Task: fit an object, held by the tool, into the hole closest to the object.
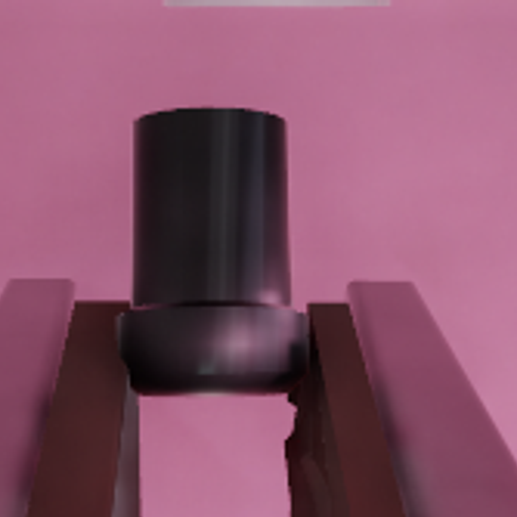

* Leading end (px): [209, 125]
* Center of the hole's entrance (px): [276, 4]
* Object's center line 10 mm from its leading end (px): [212, 349]
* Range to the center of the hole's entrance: 6.8 cm
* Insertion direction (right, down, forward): [0.00, -0.94, -0.35]
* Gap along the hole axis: 5 mm
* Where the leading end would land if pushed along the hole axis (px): [208, 4]
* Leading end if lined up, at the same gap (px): [276, 129]
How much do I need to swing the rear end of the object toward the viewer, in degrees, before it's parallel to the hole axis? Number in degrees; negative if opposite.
-17
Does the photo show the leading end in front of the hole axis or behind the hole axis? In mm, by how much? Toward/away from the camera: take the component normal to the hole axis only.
Unclear from this view: probably between 6 mm in front and 17 mm behind. A closer look or another angle would help.
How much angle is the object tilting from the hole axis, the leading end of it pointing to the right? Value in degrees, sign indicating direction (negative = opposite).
0
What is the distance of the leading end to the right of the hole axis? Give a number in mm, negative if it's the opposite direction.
-3
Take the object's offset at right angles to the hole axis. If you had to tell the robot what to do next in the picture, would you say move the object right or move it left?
I'd say move it right.
